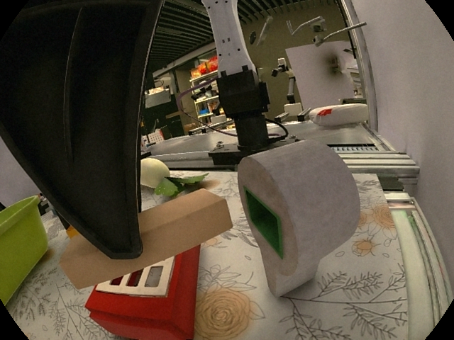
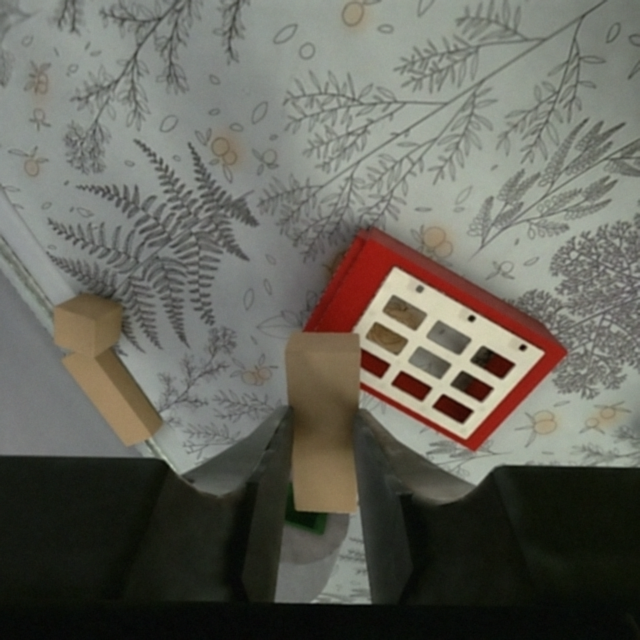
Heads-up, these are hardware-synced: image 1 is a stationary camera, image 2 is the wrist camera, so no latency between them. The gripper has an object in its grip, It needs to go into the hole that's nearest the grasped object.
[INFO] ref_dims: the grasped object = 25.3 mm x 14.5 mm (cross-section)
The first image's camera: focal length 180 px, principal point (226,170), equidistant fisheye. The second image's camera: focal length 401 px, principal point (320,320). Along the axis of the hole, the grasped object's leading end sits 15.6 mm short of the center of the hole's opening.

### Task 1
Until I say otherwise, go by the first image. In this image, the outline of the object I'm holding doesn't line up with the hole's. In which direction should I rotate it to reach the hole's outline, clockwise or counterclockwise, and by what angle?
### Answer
Clockwise, 5°.
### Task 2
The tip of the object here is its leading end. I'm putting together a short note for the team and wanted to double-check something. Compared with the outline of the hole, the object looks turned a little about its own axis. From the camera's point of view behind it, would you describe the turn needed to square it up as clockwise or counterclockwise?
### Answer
Clockwise
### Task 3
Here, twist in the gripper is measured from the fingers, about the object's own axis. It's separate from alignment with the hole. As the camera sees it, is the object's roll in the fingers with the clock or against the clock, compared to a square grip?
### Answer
with the clock
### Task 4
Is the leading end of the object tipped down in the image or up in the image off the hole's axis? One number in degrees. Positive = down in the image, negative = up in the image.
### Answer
-6
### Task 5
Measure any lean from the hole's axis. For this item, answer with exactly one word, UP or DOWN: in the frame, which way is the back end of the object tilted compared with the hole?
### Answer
DOWN
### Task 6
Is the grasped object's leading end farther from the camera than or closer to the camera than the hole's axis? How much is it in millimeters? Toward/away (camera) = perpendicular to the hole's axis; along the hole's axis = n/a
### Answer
farther, 8.6 mm
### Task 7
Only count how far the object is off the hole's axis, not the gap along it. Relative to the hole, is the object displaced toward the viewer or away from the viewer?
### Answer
Away from the viewer
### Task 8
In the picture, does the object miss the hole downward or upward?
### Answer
It misses upward in the picture.
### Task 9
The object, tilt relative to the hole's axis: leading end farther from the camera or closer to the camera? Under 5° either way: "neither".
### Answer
farther
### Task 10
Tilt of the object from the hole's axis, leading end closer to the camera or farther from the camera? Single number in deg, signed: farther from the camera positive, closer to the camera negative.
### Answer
14
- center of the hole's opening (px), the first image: (261,219)
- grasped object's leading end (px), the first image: (217,206)
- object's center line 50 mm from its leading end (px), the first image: (118,246)
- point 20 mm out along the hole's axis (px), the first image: (219,235)
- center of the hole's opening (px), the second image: (289,502)
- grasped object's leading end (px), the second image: (326,498)
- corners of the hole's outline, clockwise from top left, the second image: (264,476), (324,495), (318,530), (251,509)
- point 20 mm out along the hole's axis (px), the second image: (299,470)
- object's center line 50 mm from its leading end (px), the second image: (324,400)
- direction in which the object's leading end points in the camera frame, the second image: [0.02, 0.91, 0.42]
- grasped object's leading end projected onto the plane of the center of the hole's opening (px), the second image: (317,523)
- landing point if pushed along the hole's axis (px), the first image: (247,195)
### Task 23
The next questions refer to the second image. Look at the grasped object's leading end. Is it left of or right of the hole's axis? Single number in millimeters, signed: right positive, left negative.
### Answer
14.7
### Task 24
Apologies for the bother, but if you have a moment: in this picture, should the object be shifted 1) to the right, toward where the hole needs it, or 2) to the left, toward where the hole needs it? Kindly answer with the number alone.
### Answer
2
